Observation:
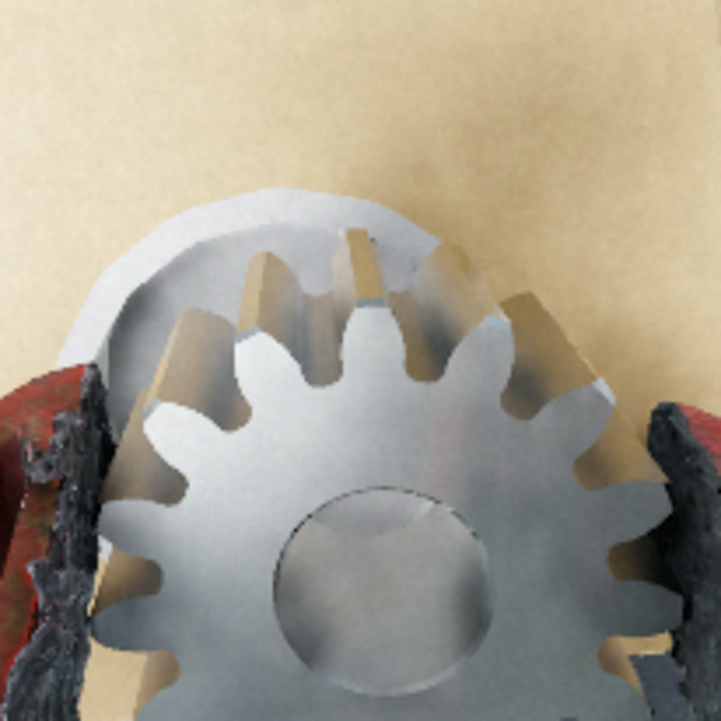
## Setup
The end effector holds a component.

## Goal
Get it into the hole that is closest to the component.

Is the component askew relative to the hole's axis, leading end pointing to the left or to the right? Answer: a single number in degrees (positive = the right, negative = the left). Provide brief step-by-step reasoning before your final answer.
Leading end at (365, 457)
20 mm back along its center line: (379, 558)
If it were straight, that would be at (379, 558)
The difference has a component of 0.6 px to the left
At about 13.44 px/mm, that's 0.6 / 13.44 = 0.0 mm
Its tail end leans asin(0.0 / 20) = 0° that way
Answer: 0
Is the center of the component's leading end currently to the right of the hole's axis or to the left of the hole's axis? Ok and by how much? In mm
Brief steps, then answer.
Leading end at (365, 457), hole at (290, 426)
Gap along the axis ≈ 18.5 mm
Pushed straight in, it lands at (355, 390)
Its miss has a component of 67.4 px to the right
Scale that way ≈ 9.44 px/mm
Offset = 67.4 / 9.44 = 7.1 mm
Answer: right, 7.1 mm
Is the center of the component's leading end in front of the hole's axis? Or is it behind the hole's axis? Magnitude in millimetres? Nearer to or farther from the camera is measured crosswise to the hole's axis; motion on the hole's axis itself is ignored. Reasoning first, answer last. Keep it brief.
Leading end at (365, 457), hole at (290, 426)
Gap along the axis ≈ 18.5 mm
Pushed straight in, it lands at (355, 390)
Its miss has a component of 32.0 px toward the viewer
Scale that way ≈ 9.04 px/mm
Offset = 32.0 / 9.04 = 3.5 mm
Answer: in front, 3.5 mm
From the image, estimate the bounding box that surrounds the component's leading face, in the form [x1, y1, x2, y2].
[135, 229, 601, 671]
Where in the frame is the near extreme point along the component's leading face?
(352, 227)
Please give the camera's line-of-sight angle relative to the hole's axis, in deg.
20°
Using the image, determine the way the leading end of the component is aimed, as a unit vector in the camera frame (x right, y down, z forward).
[0.05, -0.15, 0.99]
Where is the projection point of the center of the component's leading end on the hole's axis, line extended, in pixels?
(288, 497)
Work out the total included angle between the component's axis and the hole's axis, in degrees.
0°
